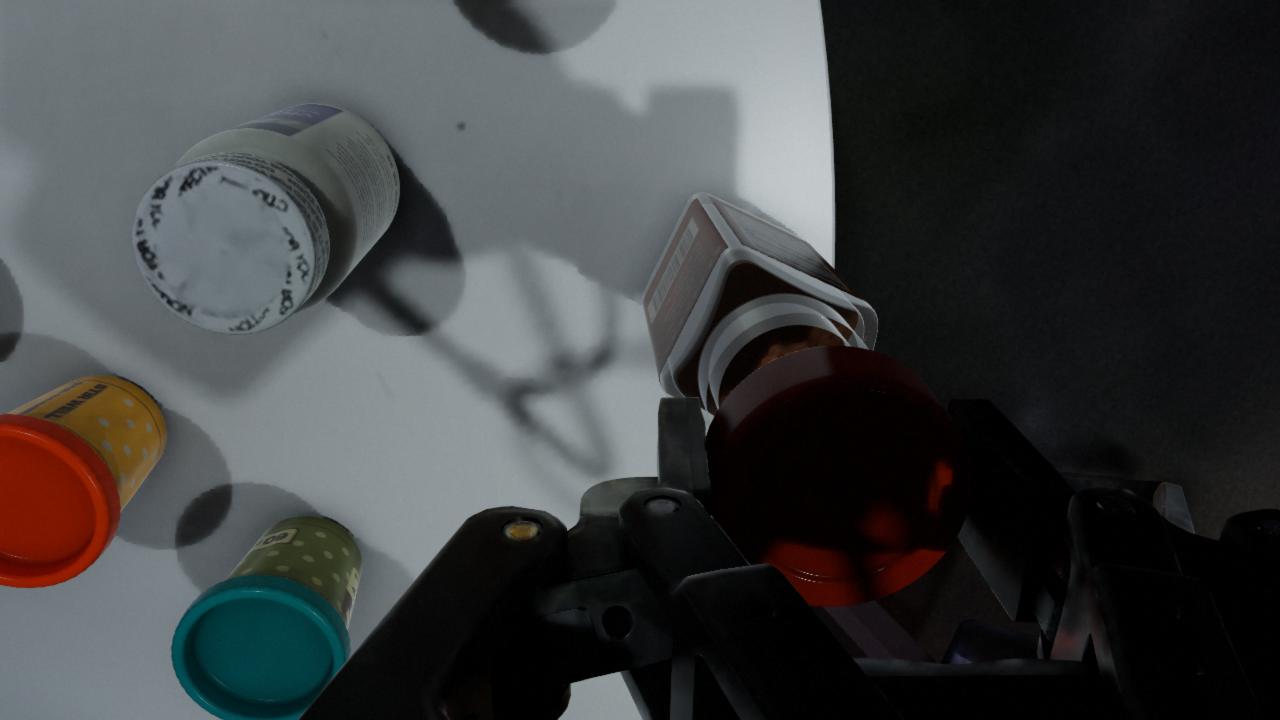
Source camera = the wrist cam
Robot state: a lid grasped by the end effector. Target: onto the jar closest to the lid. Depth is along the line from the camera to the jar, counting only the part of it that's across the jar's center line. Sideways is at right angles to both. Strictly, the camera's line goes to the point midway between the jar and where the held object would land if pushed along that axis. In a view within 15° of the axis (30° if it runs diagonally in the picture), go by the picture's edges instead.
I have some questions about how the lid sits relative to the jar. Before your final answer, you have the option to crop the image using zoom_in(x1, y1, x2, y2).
zoom_in(520, 130, 1030, 640)
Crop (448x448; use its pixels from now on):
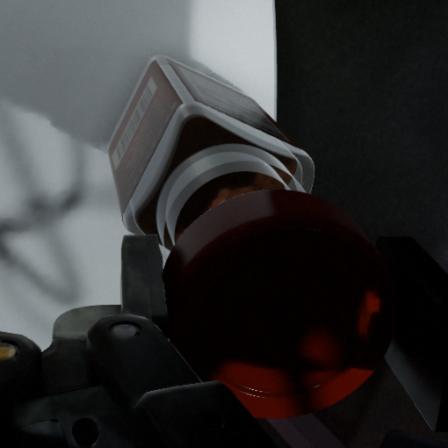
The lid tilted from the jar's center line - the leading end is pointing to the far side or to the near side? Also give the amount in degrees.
0 deg
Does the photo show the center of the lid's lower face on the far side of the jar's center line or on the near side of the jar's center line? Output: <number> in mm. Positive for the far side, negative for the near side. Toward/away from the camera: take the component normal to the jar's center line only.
-4
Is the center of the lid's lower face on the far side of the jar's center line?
No
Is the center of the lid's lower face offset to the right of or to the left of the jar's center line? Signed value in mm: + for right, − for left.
0
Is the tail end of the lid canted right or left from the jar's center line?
Left
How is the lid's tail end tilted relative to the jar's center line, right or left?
Left
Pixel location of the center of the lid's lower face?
(268, 290)
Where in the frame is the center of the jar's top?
(239, 234)
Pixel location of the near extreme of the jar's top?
(205, 171)
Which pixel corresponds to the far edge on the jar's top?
(272, 294)
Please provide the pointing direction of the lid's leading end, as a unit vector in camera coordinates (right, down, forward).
[-0.01, -0.37, 0.93]
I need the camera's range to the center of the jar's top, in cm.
20.8 cm
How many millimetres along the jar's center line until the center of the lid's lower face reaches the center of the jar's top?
38 mm
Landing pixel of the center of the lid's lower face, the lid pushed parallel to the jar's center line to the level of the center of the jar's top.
(230, 221)
